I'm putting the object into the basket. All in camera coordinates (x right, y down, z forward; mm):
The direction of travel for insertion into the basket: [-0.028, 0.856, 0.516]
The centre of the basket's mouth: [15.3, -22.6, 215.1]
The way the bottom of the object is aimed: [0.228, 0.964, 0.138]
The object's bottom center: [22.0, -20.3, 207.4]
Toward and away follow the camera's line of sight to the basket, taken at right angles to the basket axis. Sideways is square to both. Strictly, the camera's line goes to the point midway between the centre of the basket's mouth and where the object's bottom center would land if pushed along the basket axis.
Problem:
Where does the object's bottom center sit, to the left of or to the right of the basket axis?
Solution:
right

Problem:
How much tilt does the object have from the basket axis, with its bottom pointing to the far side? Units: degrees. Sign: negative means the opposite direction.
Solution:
-21

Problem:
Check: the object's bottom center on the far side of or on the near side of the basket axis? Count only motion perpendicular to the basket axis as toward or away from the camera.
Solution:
near side

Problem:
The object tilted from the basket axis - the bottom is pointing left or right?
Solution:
right
